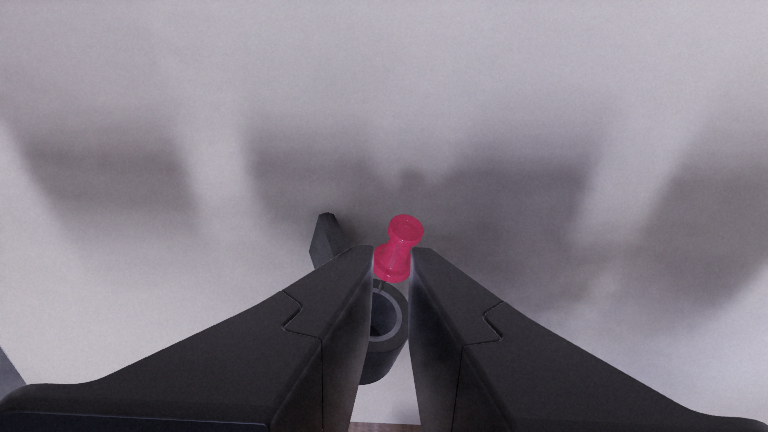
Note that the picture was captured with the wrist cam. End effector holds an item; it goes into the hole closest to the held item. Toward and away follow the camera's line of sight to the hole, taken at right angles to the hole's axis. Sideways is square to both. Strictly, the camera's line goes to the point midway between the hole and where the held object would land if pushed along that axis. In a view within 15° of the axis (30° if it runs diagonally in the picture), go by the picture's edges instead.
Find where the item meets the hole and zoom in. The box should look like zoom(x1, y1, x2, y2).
zoom(260, 160, 490, 390)
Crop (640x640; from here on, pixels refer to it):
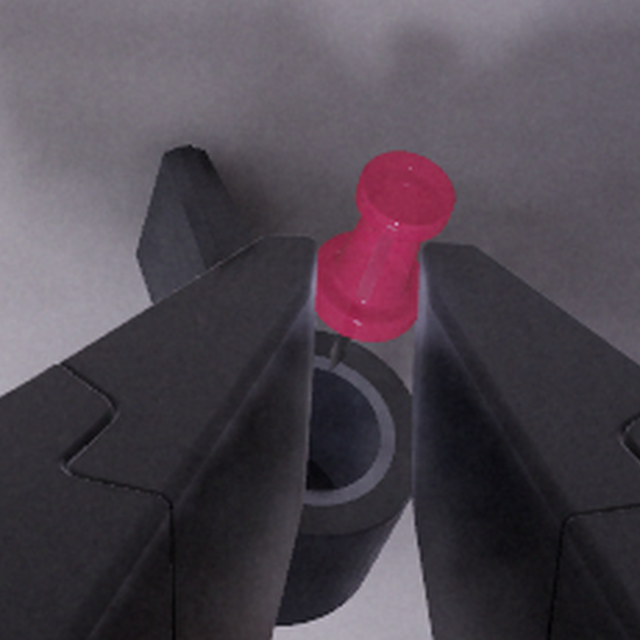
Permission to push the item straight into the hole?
No. Move the item 4.5 mm further from the camera. Then slide it straight in.
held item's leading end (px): (329, 372)
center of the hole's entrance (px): (312, 427)
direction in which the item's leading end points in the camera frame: [-0.24, 0.63, 0.74]
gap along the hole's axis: 14.8 mm
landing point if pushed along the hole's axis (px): (287, 466)
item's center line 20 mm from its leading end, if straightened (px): (399, 218)
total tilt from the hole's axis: 0.8°
